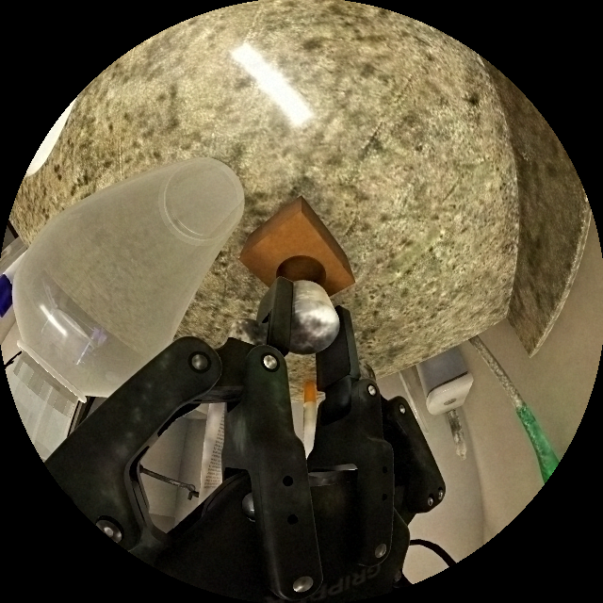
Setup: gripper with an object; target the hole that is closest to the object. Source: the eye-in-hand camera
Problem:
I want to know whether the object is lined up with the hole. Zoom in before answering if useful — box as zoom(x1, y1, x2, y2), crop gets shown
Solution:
zoom(220, 210, 400, 390)
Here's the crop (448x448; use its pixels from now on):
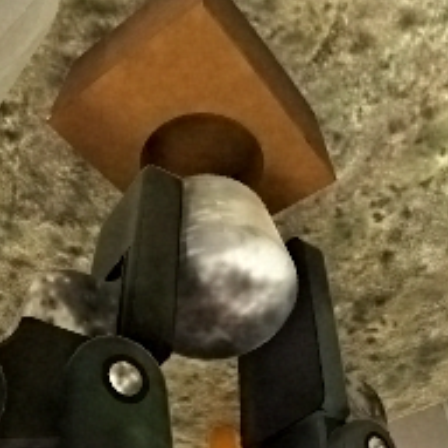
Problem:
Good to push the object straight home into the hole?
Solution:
No. Tilt the object's rear end 7.8 deg left and 12.6 deg farther from the camera, pivoting on its leading end. Shift the object 4 mm farther from the camera. Then push it straight in.
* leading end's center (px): (202, 238)
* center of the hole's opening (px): (202, 166)
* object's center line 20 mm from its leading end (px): (218, 299)
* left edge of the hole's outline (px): (139, 167)
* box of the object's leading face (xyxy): [132, 174, 270, 294]
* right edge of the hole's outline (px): (264, 166)
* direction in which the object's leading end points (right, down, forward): [-0.14, -0.50, 0.85]
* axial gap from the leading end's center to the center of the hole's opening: 30 mm
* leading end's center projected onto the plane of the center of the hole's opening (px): (202, 154)
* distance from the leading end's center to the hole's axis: 4 mm
